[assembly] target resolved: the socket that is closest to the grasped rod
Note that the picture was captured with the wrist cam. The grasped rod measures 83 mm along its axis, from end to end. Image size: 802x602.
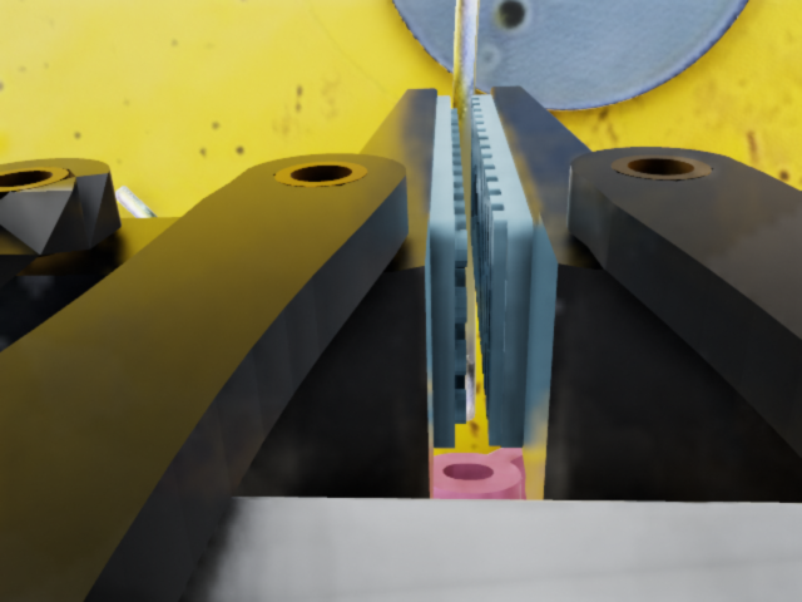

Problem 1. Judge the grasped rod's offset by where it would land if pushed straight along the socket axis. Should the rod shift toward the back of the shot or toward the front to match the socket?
Toward the front
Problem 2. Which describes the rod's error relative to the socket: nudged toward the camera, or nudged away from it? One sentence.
It's nudged away from the camera.
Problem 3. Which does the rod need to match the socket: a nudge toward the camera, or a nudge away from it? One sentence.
It needs a nudge toward the camera.
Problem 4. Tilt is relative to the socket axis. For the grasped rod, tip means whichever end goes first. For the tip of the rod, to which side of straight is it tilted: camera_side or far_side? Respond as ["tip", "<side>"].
["tip", "far_side"]
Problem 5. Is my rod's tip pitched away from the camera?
Yes.
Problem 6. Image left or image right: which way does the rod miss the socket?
Image left
